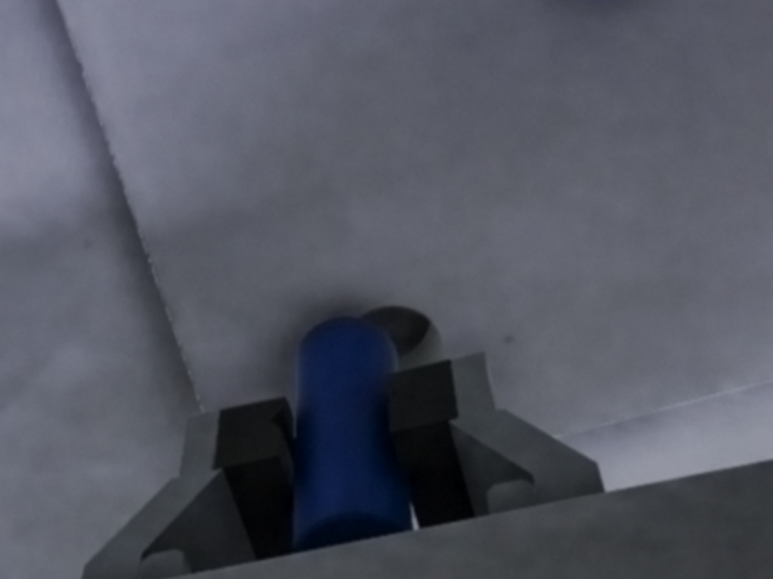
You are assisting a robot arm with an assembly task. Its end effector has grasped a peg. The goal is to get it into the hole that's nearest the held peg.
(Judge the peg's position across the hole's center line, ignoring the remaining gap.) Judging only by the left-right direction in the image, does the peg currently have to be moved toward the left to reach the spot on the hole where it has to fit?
No
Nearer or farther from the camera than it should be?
nearer
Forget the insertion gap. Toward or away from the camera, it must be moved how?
Away from the camera
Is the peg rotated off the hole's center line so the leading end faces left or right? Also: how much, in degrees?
4.7° right
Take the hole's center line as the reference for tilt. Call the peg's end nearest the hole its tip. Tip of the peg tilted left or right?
Right
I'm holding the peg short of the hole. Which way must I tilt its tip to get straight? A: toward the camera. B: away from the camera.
B
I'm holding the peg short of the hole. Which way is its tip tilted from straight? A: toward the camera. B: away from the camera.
A
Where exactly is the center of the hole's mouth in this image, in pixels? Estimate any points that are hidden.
(391, 353)
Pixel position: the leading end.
(346, 357)
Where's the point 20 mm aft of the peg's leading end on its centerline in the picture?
(349, 431)
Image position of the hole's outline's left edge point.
(340, 363)
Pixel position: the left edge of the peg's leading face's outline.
(297, 365)
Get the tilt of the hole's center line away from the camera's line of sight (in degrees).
28.0
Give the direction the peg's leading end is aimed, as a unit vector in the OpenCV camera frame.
[0.05, -0.48, 0.87]
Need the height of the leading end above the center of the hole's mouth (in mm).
4.8
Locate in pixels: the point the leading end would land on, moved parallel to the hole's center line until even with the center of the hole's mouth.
(344, 344)
